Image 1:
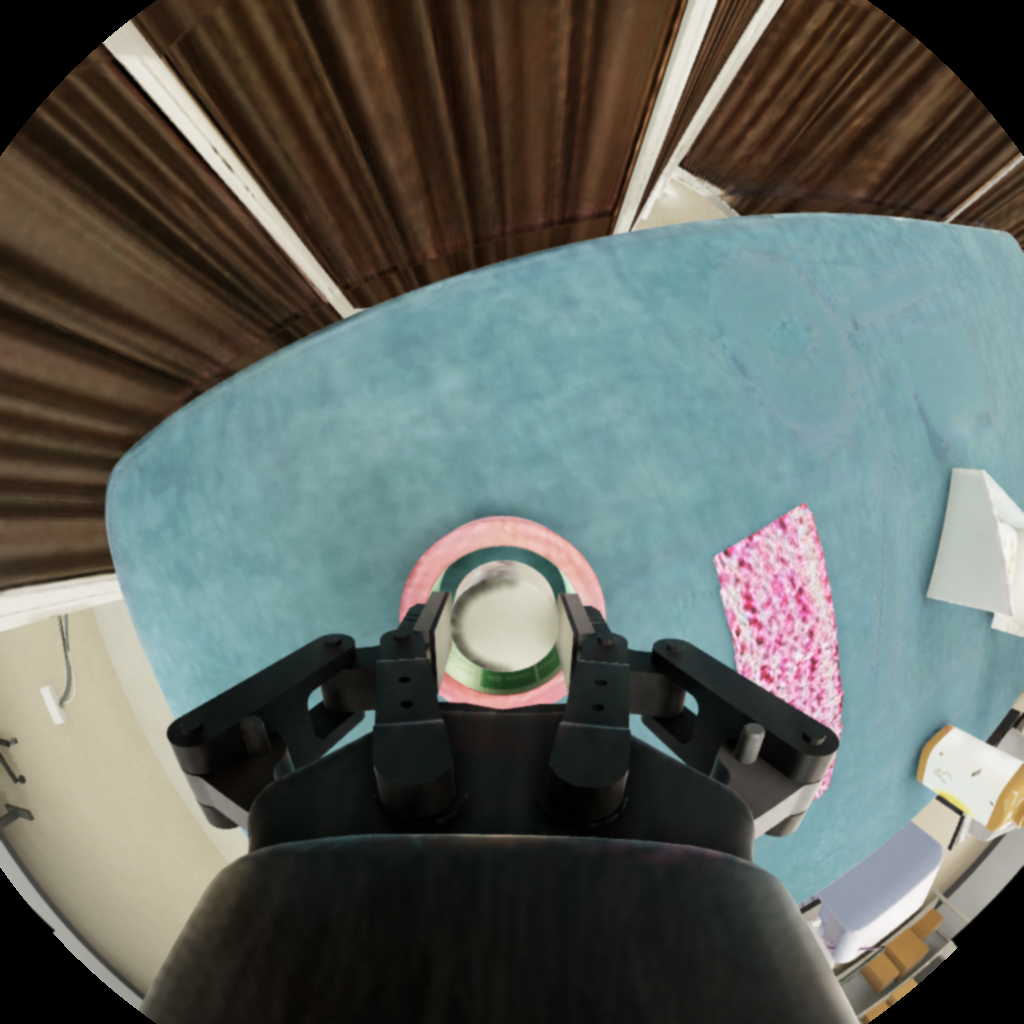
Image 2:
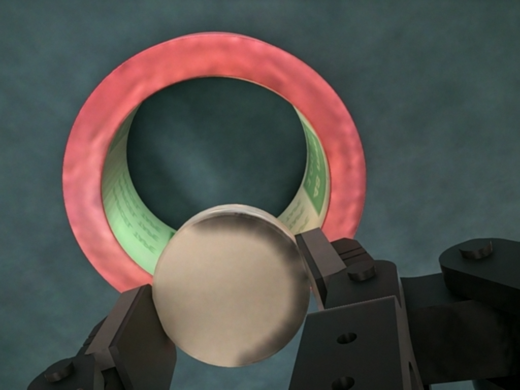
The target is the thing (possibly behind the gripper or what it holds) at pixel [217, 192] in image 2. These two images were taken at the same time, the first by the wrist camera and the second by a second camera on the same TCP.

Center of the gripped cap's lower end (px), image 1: (504, 606)
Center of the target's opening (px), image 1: (502, 624)
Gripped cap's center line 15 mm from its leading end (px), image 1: (504, 624)
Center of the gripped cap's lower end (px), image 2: (234, 273)
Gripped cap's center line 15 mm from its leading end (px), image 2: (231, 288)
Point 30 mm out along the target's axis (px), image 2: (217, 226)
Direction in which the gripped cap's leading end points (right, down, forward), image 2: [-0.01, -0.10, 0.99]
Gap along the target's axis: 27.9 mm
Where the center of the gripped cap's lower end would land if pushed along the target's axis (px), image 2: (231, 235)
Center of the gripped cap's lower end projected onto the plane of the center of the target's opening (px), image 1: (504, 591)
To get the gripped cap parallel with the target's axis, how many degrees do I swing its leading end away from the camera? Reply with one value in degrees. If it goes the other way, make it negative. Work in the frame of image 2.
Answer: -12.6
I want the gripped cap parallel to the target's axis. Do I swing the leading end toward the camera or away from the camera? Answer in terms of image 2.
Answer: Toward
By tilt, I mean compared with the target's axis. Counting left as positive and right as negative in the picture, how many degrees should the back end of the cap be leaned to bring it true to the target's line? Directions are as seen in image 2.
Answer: -3.4°
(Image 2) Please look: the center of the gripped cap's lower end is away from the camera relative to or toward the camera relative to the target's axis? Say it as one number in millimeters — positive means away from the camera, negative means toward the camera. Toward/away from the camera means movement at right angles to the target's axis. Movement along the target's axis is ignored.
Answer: 15.5
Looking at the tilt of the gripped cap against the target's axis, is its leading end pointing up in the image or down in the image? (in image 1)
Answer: Up
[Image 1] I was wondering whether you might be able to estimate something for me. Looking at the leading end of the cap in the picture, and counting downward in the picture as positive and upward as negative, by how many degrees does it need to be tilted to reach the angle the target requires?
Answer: +13.0°
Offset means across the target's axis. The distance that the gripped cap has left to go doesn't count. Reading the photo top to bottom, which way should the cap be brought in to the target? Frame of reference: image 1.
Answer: Toward the bottom
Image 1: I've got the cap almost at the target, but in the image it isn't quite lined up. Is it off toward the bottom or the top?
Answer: top
